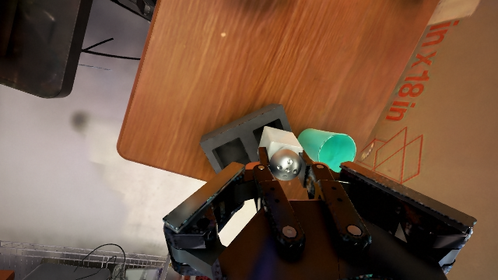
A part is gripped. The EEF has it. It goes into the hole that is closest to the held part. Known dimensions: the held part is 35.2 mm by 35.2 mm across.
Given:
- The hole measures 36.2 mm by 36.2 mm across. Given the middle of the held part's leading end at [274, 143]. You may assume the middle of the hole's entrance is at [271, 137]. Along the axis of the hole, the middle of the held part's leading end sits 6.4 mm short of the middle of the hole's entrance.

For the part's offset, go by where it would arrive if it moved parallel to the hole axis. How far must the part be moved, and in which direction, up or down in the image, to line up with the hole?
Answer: 5.3 mm up

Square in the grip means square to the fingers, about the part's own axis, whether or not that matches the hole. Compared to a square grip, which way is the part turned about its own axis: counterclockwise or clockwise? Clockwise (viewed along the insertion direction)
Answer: Clockwise

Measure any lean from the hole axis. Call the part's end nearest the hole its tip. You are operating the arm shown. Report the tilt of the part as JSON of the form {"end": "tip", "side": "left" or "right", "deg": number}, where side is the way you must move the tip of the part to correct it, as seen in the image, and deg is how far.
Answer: {"end": "tip", "side": "left", "deg": 12}

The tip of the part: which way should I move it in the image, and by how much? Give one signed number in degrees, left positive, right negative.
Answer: 12°

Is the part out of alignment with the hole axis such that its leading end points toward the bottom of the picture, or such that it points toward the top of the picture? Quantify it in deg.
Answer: 0 degrees

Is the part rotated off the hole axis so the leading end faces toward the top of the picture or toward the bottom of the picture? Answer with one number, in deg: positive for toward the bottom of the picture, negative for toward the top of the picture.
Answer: 0

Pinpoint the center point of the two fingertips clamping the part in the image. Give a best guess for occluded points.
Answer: [279, 155]

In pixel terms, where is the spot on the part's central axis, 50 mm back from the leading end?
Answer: [281, 157]

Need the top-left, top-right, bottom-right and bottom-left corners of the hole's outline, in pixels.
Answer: [252, 130], [279, 117], [289, 144], [263, 156]

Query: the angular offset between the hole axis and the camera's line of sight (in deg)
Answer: 22 degrees

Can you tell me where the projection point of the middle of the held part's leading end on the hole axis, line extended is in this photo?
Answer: [273, 138]

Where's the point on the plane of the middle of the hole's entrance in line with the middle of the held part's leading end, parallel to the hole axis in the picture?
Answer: [273, 141]
